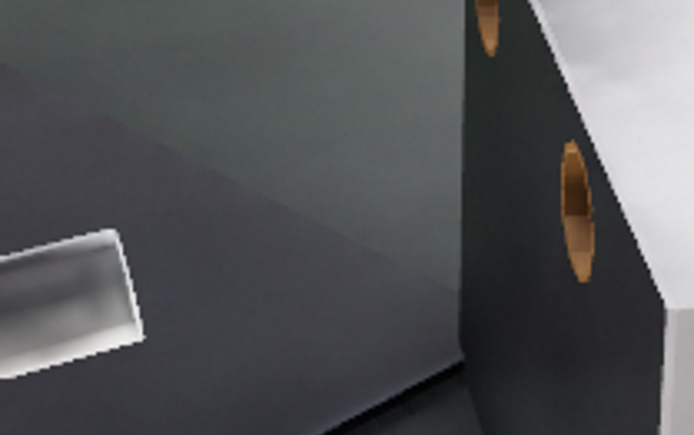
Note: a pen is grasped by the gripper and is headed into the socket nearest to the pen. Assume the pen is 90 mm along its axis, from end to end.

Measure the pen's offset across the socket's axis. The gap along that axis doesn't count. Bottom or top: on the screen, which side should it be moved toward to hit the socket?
top
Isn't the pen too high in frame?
No
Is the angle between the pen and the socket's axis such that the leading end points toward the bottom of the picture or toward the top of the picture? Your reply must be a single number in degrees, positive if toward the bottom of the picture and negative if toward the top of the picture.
-9.5
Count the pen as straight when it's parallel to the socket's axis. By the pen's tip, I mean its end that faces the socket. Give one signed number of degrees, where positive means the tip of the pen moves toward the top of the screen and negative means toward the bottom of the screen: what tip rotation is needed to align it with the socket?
-9.5
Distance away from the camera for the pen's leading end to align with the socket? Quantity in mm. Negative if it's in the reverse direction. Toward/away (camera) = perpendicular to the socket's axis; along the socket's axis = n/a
-6.2
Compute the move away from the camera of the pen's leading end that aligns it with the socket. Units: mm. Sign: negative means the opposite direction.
-6.2
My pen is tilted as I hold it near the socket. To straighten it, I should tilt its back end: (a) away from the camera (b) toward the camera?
b
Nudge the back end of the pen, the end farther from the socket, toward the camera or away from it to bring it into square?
Toward the camera
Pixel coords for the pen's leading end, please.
(128, 283)
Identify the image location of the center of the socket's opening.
(576, 211)
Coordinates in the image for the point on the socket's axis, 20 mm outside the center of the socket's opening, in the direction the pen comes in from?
(331, 237)
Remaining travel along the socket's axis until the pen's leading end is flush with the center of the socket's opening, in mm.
35.4 mm
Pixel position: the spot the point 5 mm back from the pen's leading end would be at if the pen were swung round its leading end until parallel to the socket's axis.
(62, 291)
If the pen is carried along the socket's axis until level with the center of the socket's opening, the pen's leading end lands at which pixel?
(564, 236)
